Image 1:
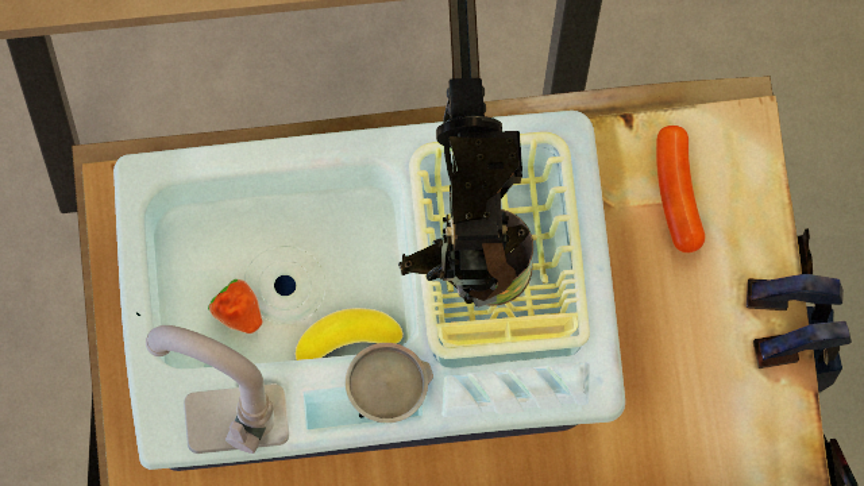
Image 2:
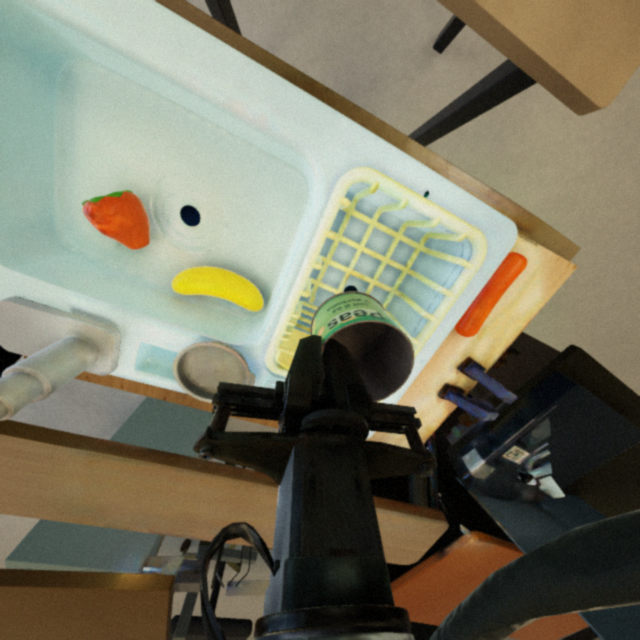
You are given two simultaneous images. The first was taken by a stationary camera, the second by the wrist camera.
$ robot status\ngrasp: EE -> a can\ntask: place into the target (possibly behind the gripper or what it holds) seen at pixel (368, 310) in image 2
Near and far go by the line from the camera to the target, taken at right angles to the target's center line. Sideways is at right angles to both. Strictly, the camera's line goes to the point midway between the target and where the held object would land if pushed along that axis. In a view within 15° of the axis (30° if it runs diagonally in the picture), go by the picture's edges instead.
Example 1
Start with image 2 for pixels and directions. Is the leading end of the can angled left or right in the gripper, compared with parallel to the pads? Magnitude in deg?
1 degree right
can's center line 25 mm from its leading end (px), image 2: (355, 343)
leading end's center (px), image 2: (349, 328)
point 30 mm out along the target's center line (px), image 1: (500, 232)
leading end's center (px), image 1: (491, 266)
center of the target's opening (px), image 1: (499, 242)
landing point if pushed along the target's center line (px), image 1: (491, 267)
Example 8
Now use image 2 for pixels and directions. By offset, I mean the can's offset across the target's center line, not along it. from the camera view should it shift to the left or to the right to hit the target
to the right
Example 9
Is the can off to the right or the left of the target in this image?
The left
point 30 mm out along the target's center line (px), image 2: (379, 326)
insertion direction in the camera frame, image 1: [-0.02, 0.28, 0.96]
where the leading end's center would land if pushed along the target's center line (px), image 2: (348, 327)
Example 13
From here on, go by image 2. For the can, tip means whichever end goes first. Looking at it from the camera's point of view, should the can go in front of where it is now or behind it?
front
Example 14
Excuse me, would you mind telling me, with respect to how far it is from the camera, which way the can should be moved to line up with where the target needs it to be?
Nearer the camera
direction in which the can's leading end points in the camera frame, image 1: [-0.01, 0.29, 0.96]
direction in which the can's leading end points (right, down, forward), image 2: [-0.06, -0.40, 0.91]
